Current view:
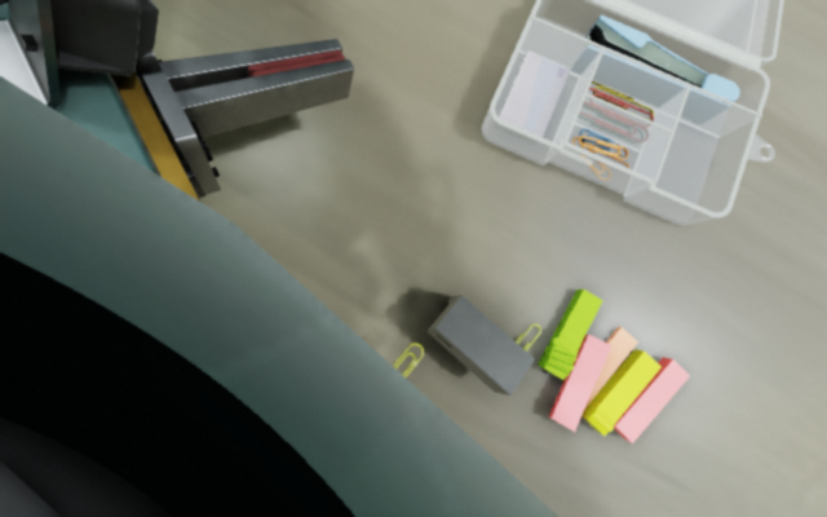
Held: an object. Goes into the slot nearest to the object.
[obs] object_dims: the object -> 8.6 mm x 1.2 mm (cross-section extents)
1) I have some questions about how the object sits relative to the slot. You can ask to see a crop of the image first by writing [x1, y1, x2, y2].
[350, 280, 480, 410]
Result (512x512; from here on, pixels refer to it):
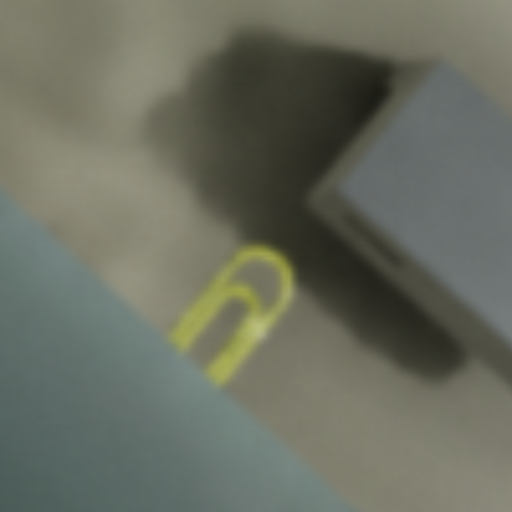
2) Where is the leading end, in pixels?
(280, 255)
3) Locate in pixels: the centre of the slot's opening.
(373, 241)
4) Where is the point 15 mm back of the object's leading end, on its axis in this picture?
(199, 353)
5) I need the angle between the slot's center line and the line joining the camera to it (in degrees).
77.5°
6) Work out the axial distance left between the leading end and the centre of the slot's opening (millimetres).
8 mm
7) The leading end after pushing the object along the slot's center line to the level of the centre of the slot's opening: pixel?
(323, 202)
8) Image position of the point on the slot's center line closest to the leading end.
(330, 295)
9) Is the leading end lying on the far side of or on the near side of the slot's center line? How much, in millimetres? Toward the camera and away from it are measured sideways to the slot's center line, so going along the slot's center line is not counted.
Unclear from this view: somewhere between 9 mm to the near side and 3 mm to the far side. I'd look again from closer, or from another side.
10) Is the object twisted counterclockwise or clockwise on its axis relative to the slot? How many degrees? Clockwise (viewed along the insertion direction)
Unclear from this view: somewhere between 9.0° clockwise and 24.0° counterclockwise. I'd look again from closer, or from another side.
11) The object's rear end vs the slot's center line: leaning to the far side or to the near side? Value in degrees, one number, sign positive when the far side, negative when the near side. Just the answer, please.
6.1
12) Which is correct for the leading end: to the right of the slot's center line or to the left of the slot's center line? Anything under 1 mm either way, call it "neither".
left
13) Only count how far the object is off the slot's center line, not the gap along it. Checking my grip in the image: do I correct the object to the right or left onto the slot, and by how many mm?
Right, 8 mm
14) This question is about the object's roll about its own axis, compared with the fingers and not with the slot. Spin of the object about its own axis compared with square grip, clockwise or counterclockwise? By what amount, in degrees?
Unclear from this view: somewhere between 24.0° clockwise and 9.0° counterclockwise. I'd look again from closer, or from another side.
